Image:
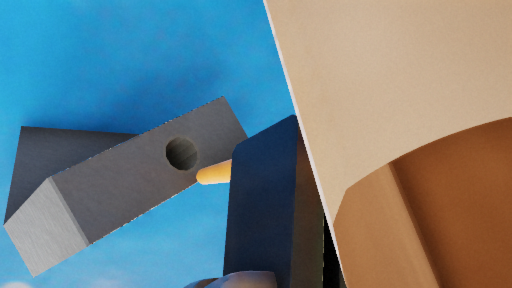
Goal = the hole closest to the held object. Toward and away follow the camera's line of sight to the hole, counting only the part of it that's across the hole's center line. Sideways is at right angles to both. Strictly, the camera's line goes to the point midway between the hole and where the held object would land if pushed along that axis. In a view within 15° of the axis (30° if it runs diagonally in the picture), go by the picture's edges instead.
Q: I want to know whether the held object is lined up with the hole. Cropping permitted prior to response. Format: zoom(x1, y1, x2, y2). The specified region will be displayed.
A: zoom(150, 120, 270, 240)
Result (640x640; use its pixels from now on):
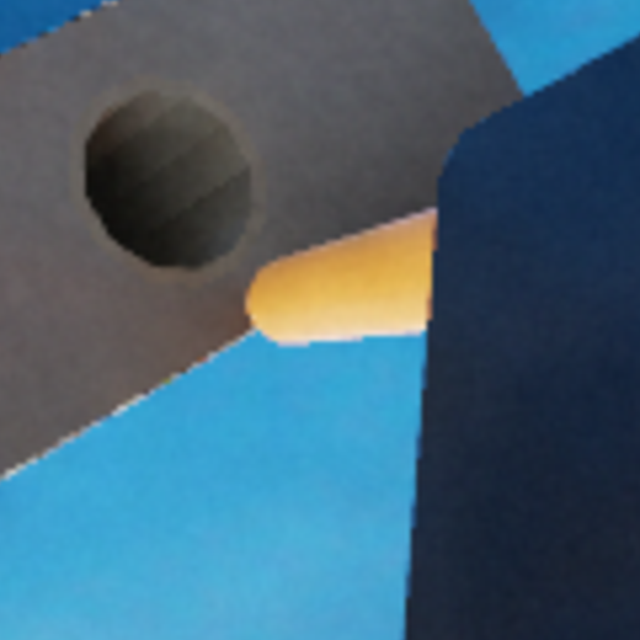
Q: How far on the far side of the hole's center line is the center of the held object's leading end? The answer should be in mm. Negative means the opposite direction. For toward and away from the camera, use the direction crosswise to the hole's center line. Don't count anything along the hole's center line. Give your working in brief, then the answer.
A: Leading end at [278, 303], hole at [169, 180]
Gap along the axis ≈ 0.9 mm
Pushed straight in, it lands at [269, 308]
Its miss has a component of 14.6 px to the far side
Scale that way ≈ 17.93 px/mm
Offset = 14.6 / 17.93 = 0.8 mm
Answer: 0.8
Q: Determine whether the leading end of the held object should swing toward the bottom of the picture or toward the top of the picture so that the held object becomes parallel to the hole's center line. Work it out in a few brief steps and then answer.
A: Leading end at [278, 303]
10 mm back along its center line: [386, 280]
If it were straight, that would be at [383, 242]
The difference has a component of 34.0 px toward the bottom of the picture
At about 22.38 px/mm, that's 34.0 / 22.38 = 1.5 mm
Its back end leans asin(1.5 / 10) = 9° that way, so its leading end points toward the top of the picture
Answer: down
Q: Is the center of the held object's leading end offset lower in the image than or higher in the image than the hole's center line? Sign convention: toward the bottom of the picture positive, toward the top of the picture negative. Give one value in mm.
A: 7.7
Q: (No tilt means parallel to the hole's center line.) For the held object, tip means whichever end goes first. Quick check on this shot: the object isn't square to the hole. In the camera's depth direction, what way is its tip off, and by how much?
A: Away from the camera, 5°
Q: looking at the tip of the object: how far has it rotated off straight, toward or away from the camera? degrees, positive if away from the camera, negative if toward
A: +5°
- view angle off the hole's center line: 32°
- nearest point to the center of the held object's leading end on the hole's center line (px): [177, 174]
